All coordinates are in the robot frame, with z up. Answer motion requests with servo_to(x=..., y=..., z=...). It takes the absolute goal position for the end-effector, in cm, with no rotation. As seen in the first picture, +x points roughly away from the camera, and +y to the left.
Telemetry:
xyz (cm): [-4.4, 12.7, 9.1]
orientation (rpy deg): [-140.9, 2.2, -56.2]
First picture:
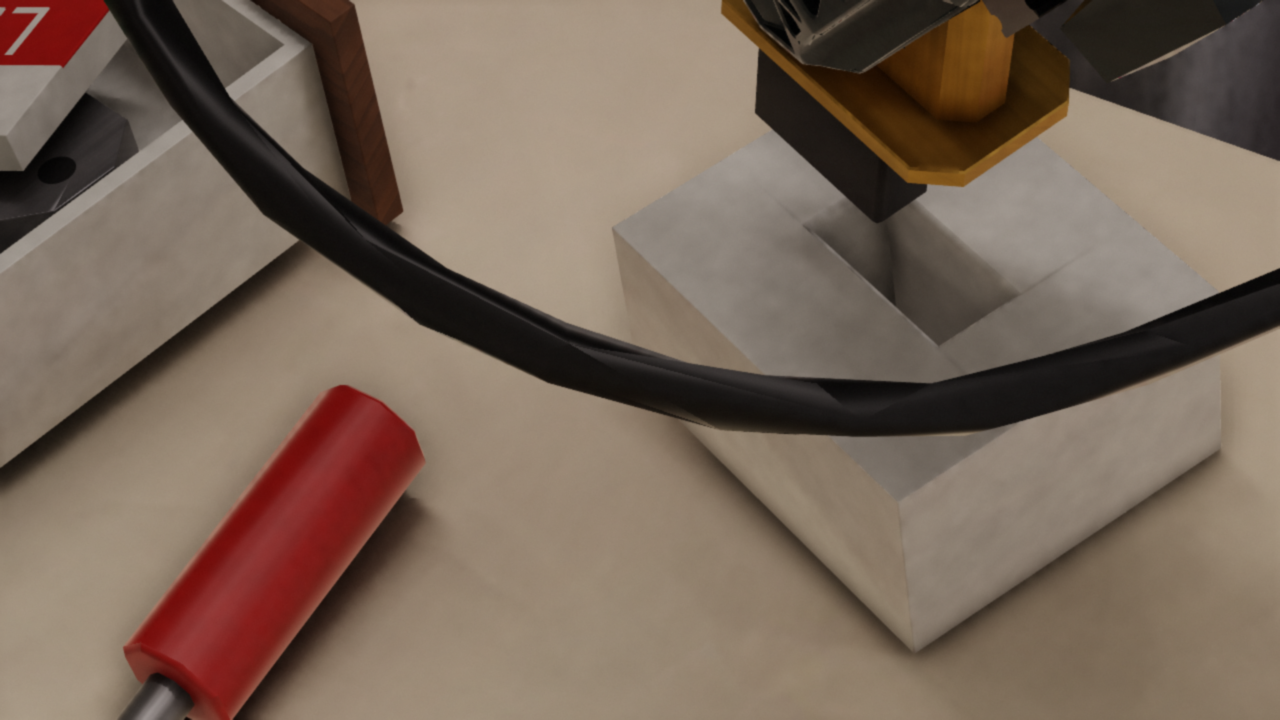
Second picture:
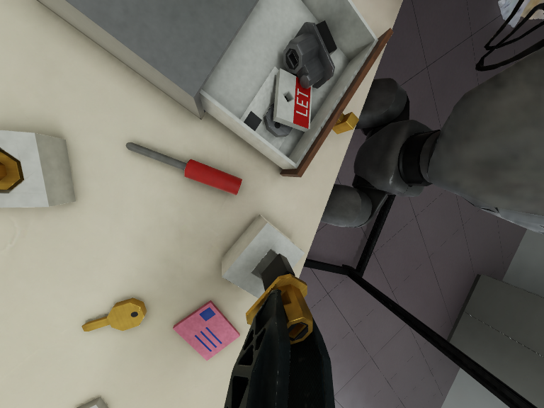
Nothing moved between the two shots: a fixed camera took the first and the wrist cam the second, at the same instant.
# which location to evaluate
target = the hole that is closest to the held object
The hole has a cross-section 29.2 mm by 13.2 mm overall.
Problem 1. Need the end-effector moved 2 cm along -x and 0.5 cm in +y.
servo_to(x=-6.4, y=13.2, z=9.1)
